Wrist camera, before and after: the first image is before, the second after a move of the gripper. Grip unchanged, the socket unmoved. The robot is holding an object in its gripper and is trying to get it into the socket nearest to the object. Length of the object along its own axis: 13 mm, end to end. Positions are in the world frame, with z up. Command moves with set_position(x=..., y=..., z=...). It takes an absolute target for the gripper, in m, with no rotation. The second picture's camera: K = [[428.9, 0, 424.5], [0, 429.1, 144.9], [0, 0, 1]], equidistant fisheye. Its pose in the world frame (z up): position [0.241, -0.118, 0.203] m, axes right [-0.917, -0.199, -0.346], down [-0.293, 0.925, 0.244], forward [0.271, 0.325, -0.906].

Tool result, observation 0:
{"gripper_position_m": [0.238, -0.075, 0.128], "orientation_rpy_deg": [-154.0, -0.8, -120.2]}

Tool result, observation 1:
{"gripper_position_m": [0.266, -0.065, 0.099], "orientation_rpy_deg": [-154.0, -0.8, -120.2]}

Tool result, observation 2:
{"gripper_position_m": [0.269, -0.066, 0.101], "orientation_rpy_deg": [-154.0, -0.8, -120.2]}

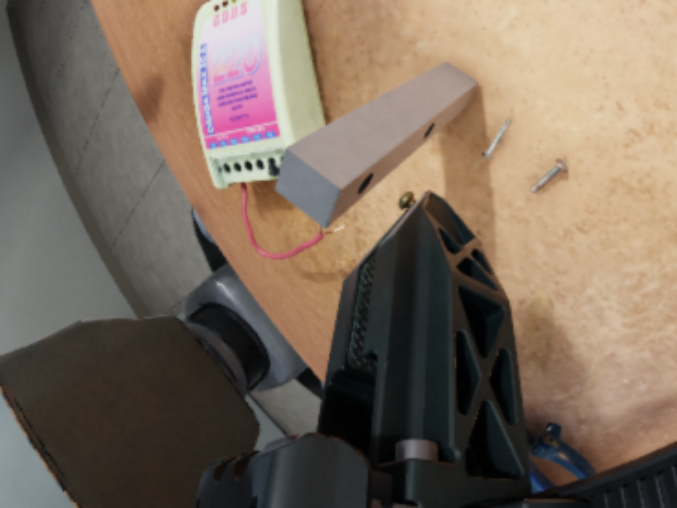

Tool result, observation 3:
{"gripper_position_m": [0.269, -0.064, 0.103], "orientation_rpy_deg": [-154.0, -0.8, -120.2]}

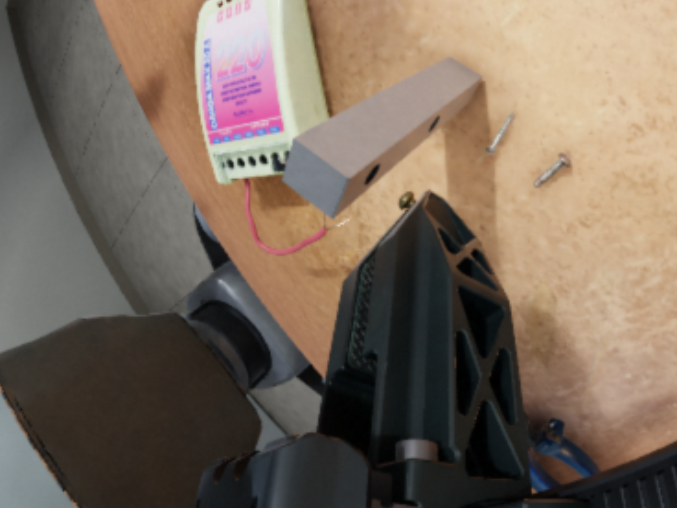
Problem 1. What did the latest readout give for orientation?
[-154.0, -0.8, -120.2]
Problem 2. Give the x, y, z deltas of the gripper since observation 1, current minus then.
[0.003, 0.001, 0.004]
